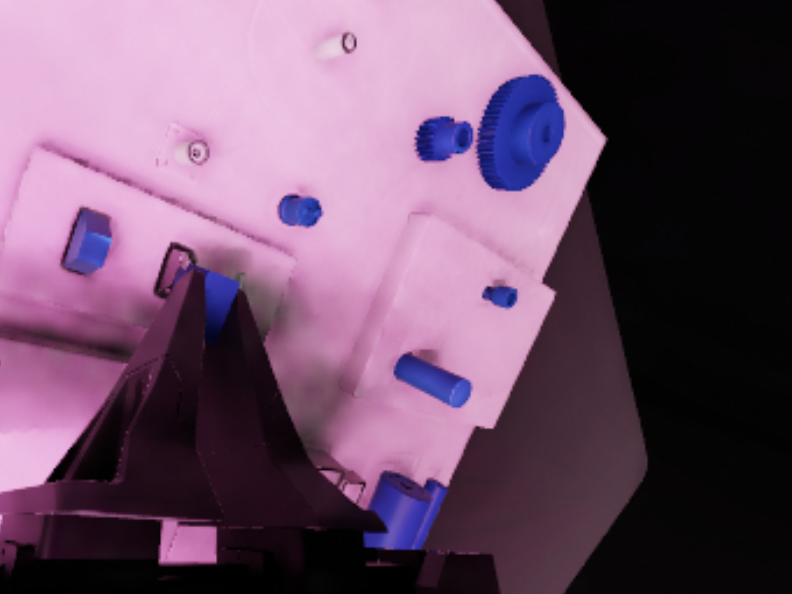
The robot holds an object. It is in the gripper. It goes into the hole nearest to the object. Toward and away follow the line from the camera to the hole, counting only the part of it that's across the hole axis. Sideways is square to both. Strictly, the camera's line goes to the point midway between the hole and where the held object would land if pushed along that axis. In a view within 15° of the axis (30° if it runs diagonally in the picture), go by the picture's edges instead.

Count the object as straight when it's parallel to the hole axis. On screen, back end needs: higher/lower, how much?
Lower, 3°
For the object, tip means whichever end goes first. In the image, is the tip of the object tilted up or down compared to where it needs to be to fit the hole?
down
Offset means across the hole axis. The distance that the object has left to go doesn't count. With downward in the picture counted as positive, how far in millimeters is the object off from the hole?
+5.4 mm
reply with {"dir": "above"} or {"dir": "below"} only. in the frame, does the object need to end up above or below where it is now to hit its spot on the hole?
{"dir": "above"}
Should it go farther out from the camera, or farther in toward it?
Farther out from the camera, 3.7 mm.
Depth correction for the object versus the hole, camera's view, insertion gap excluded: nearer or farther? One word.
farther
